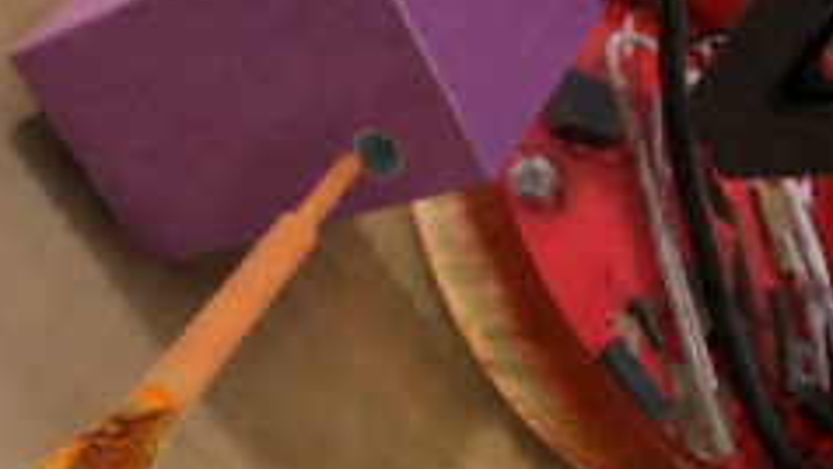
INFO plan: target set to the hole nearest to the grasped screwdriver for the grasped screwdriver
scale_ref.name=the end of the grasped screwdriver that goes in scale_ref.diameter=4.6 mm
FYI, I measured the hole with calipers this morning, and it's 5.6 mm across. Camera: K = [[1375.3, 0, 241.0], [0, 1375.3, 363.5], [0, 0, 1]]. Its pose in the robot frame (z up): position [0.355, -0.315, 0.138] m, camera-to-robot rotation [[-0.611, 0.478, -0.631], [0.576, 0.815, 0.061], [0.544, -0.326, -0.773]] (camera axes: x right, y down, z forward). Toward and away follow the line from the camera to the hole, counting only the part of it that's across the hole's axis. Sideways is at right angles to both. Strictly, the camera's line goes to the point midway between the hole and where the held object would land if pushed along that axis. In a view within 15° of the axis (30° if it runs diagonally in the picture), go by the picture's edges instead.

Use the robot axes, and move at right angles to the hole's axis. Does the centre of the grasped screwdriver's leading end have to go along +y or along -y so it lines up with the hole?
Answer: +y
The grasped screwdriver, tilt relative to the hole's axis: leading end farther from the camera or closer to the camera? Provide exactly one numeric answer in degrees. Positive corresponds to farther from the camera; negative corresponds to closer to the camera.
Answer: 3
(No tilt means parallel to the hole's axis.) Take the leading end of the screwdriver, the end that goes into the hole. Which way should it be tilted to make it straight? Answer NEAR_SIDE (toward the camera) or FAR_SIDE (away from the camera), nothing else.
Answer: NEAR_SIDE
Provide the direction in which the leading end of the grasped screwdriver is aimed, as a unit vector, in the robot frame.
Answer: [-0.98, -0.19, -0.05]
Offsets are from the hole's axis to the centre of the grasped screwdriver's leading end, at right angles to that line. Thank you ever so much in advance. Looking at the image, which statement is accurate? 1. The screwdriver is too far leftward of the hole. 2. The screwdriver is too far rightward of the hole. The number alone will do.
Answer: 1
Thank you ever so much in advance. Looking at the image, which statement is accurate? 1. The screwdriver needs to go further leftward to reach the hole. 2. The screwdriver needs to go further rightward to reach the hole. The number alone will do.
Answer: 2
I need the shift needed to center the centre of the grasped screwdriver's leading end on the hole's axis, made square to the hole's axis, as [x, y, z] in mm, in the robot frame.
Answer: [-0.4, 1.6, 0.3]
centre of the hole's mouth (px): [377, 154]
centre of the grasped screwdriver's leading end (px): [356, 156]
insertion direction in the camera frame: [0.47, -0.64, 0.60]
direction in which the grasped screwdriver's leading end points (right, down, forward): [0.46, -0.61, 0.64]
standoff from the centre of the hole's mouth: 2 mm
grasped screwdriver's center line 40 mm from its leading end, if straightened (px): [173, 395]
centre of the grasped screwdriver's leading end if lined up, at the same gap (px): [368, 166]
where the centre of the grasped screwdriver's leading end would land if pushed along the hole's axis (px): [365, 144]
